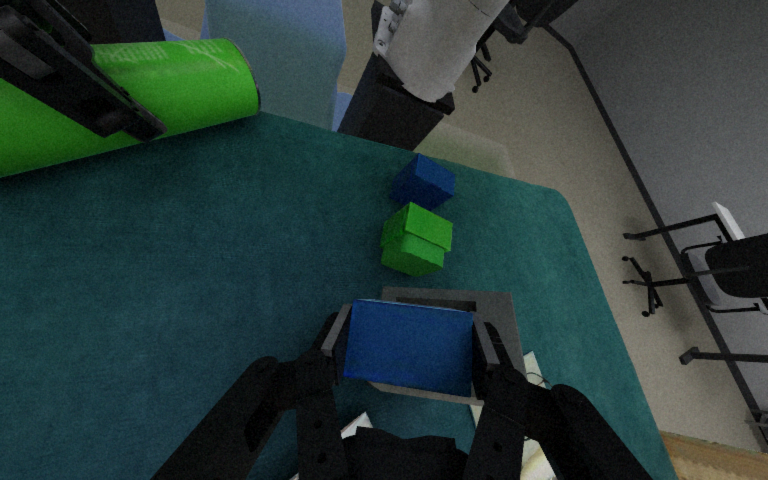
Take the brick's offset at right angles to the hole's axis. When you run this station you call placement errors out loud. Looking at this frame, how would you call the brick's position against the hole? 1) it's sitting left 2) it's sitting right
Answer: 1

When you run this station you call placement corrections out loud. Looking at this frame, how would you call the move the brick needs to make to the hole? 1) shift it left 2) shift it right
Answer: 2

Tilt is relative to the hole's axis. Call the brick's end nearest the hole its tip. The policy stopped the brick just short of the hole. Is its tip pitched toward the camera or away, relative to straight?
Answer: Its tip is pitched away from the camera.

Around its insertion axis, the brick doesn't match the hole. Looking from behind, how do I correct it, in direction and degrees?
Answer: Counter-clockwise by 2°

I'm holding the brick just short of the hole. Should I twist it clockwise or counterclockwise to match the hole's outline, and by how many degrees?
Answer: Counterclockwise, 2 degrees.

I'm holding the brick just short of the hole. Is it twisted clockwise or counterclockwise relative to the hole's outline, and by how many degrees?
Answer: Clockwise, 2 degrees.

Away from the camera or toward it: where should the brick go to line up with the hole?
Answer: Away from it

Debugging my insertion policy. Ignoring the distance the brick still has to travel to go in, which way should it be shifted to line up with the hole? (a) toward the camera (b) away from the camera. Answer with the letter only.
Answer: b

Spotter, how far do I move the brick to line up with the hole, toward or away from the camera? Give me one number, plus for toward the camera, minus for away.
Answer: -5.7 mm
